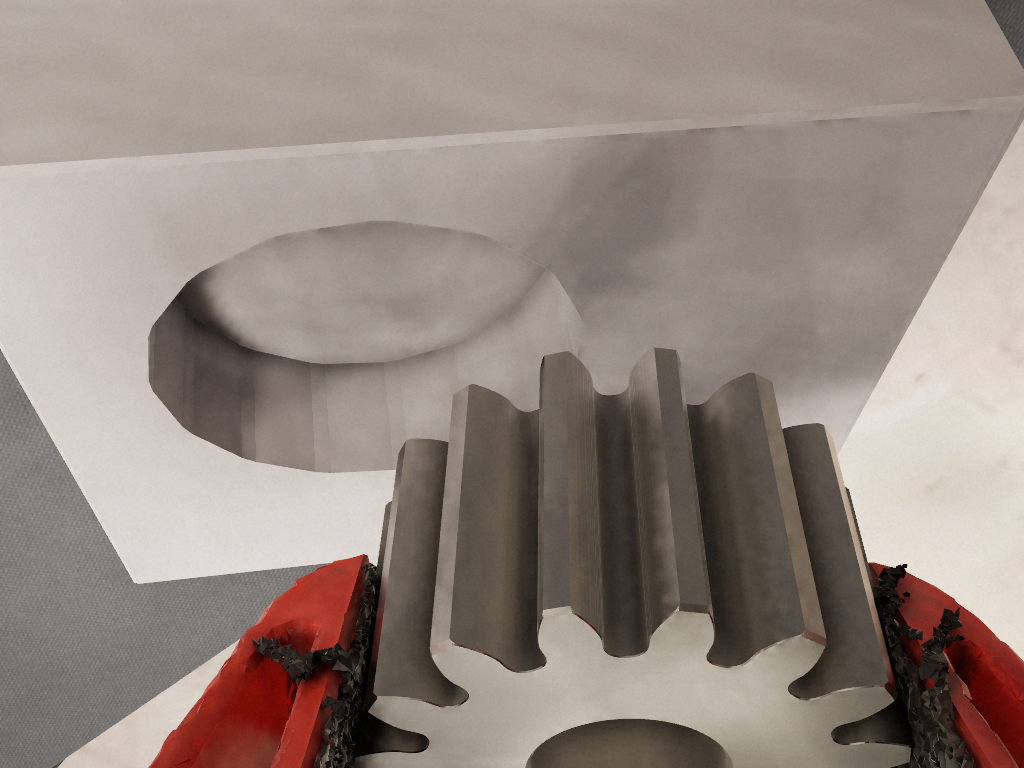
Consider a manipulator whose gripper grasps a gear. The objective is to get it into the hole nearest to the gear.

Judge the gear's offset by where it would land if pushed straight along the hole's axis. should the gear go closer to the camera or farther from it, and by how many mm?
closer to the camera, 1.2 mm

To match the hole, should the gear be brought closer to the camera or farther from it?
Closer

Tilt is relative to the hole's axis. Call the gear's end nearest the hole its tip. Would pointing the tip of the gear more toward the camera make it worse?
No

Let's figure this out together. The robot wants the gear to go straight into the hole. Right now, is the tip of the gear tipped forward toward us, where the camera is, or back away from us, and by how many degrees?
Back away from us, 15 degrees.

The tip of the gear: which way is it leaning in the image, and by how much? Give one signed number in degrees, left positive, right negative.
-8°

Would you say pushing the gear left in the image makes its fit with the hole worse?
No

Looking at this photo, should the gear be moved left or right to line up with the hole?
It should be moved left.
